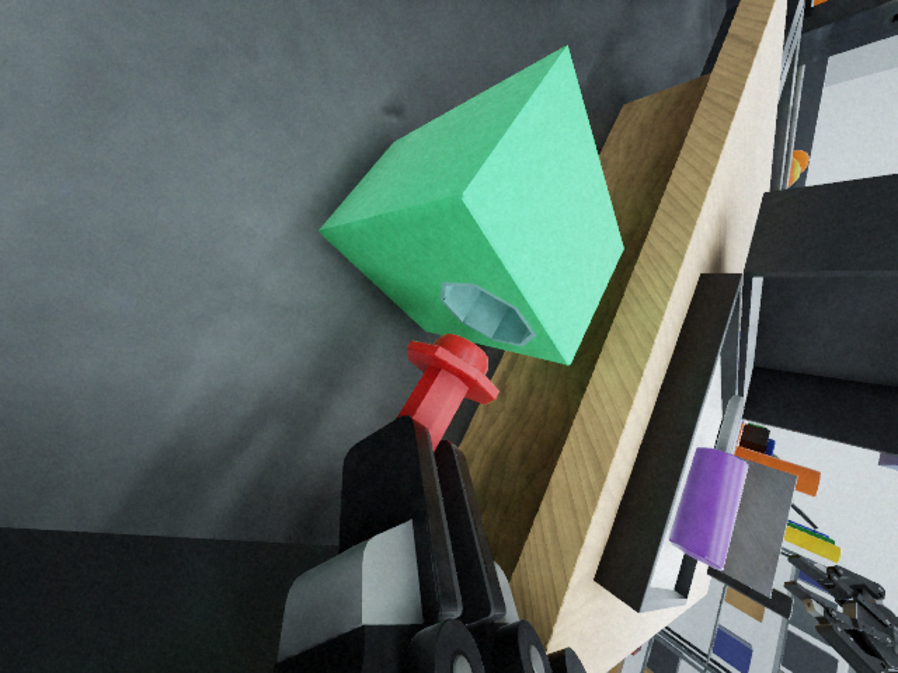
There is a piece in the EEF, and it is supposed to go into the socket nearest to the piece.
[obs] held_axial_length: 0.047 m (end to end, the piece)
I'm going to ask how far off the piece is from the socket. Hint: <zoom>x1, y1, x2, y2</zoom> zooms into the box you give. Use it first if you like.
<zoom>370, 240, 590, 460</zoom>
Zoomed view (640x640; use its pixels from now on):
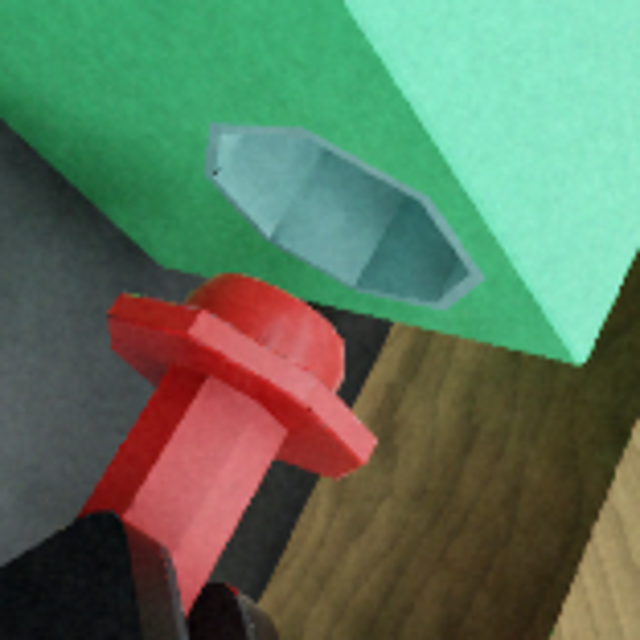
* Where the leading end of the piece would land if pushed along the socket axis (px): (337, 213)
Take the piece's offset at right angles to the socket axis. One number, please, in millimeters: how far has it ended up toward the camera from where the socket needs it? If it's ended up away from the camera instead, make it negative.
+2.8 mm
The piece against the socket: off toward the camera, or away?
toward the camera
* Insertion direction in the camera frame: [0.50, -0.82, 0.28]
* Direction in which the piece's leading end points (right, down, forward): [0.49, -0.80, 0.34]
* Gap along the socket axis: 13.5 mm
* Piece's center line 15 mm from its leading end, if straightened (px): (203, 441)
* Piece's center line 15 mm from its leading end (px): (204, 440)
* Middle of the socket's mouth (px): (333, 222)
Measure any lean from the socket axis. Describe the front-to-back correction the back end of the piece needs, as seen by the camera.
Leaning away from the camera
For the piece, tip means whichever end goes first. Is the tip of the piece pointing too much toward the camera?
No
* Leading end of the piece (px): (277, 316)
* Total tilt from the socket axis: 3.4 degrees
